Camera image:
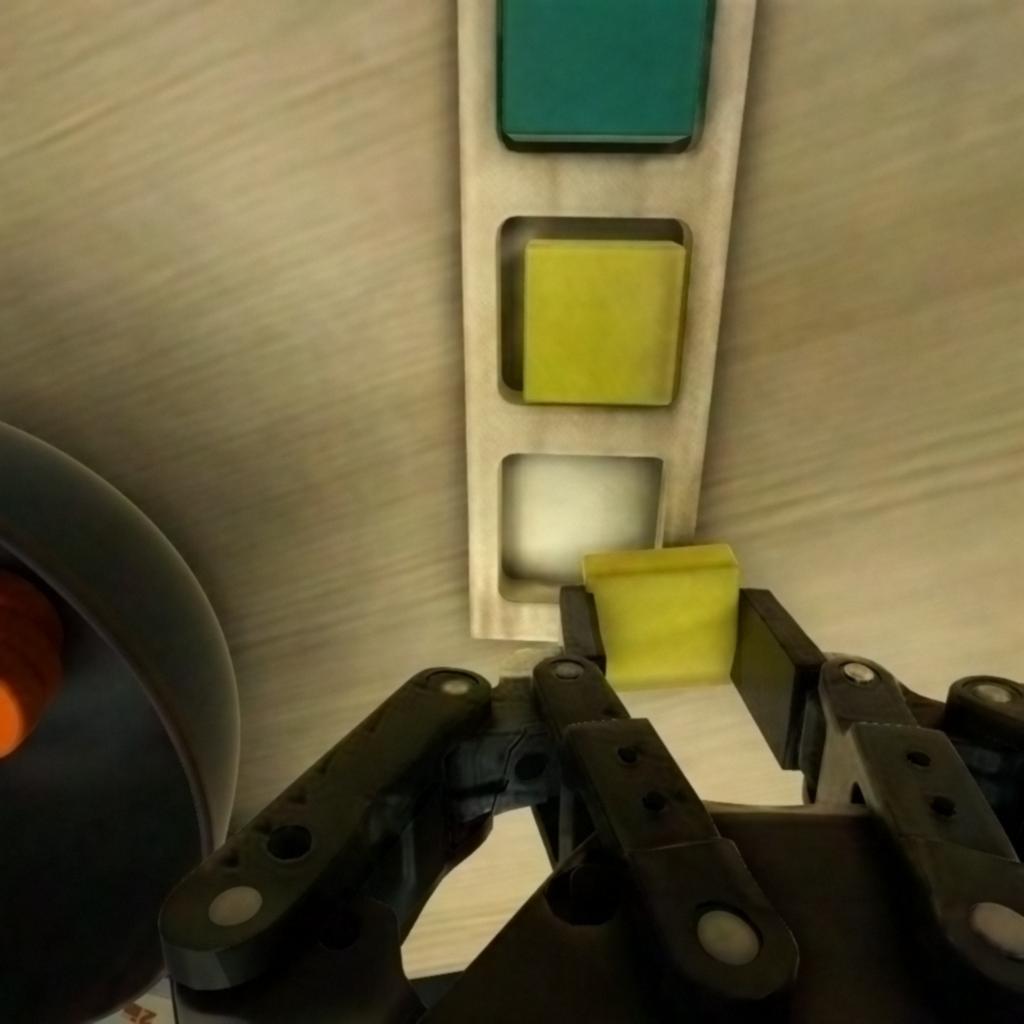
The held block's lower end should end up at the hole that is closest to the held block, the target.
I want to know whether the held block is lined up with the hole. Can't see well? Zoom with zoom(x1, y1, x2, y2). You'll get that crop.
zoom(430, 350, 920, 840)
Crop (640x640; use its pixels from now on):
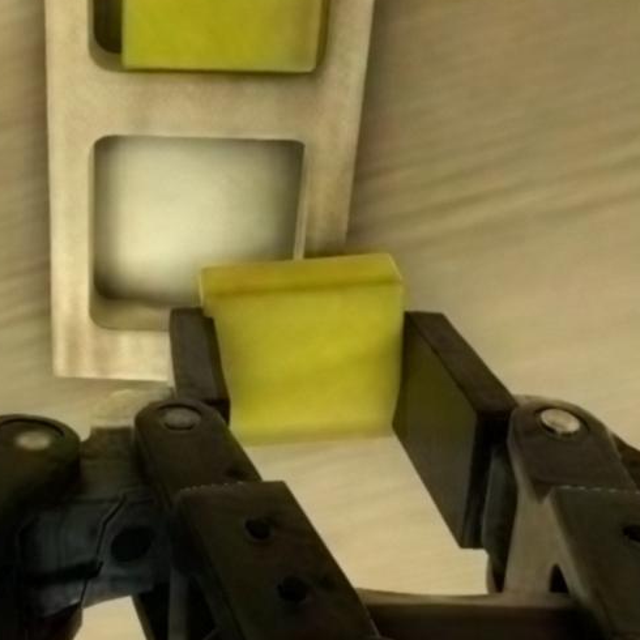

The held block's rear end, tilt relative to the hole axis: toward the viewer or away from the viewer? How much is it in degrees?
Away, 4.2°

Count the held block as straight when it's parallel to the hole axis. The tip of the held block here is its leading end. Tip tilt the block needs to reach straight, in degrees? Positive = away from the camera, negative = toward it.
+4.2°

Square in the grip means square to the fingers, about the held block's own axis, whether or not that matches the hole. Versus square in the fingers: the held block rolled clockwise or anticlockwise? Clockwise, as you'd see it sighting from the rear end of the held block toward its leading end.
Anticlockwise

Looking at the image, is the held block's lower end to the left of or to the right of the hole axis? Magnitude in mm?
Right, 15 mm

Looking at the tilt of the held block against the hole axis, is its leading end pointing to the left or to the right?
Left

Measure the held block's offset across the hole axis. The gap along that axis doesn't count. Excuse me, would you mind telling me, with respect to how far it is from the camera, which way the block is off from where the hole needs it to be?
Too far from the camera

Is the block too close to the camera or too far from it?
Too far

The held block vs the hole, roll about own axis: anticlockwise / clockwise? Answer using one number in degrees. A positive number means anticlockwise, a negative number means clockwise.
6.1

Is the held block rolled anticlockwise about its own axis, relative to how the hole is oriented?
Yes

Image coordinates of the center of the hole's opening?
[196, 239]

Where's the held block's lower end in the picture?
[295, 334]

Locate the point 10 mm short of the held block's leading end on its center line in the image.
[304, 369]

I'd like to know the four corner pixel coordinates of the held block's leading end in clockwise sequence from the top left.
[198, 265], [390, 249], [385, 400], [208, 412]

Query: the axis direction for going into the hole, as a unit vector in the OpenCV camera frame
[0.07, -0.40, 0.91]

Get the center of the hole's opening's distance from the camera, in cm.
17.8 cm

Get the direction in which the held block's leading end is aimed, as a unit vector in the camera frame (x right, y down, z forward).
[0.02, -0.46, 0.89]

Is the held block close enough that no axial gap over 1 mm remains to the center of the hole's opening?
No

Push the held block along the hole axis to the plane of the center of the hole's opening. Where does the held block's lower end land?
[289, 307]
